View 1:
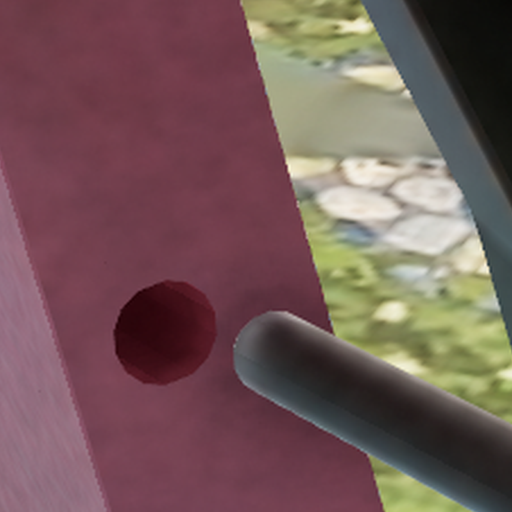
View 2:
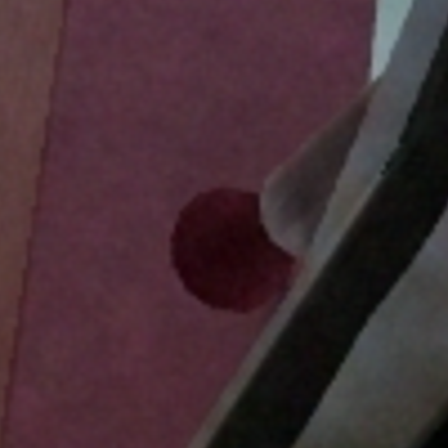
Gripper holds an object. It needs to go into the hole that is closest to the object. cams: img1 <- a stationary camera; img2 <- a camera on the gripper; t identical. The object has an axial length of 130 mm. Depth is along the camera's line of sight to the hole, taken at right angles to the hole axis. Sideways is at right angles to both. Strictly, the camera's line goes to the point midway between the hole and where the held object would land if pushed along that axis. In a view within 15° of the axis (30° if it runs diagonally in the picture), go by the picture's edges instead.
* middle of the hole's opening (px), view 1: (165, 332)
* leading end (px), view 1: (263, 347)
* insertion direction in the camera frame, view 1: [-0.31, -0.21, 0.92]
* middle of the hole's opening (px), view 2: (232, 249)
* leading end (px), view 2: (299, 214)
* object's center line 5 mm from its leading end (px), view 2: (327, 191)
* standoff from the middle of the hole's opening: 17.0 mm
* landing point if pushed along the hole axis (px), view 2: (208, 282)
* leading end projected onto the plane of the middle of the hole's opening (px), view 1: (173, 297)
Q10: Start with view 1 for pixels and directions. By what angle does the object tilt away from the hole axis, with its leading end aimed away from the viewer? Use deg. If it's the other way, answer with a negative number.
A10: -1.1
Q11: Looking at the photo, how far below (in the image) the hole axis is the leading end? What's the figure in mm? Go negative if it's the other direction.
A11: -2.7
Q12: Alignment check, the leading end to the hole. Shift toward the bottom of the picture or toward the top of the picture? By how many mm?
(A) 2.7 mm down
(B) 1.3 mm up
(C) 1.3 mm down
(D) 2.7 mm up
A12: A
